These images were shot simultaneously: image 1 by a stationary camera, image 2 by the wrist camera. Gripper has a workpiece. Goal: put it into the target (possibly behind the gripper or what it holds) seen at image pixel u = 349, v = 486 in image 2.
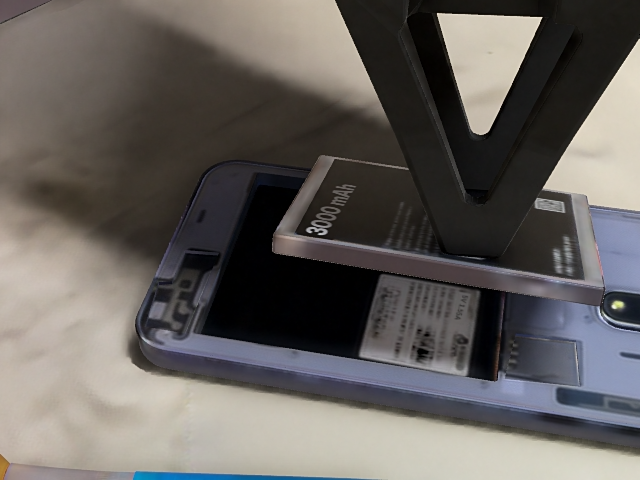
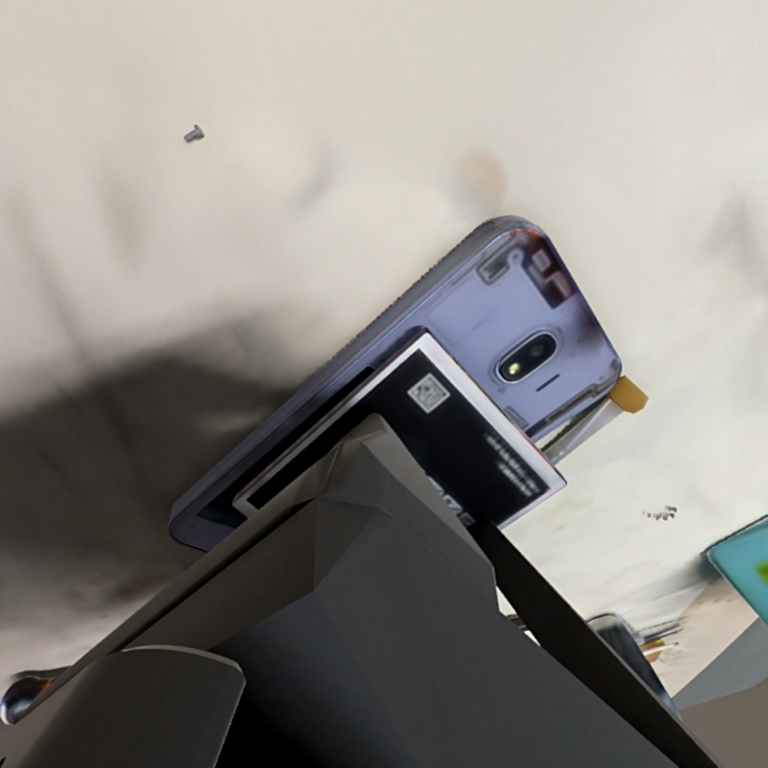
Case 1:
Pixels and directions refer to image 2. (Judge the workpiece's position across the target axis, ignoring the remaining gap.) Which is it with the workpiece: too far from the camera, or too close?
Too close to the camera, 13.7 mm.
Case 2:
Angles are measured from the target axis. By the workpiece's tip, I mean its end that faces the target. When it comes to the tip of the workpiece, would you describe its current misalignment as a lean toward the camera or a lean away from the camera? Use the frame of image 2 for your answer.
Away
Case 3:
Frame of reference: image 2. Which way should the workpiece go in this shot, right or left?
It should go left.
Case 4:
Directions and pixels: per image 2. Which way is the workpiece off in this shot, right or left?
It's off to the right.
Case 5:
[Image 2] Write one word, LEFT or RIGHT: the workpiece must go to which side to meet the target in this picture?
LEFT
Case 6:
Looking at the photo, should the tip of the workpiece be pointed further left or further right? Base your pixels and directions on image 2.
It should be pointed further left.
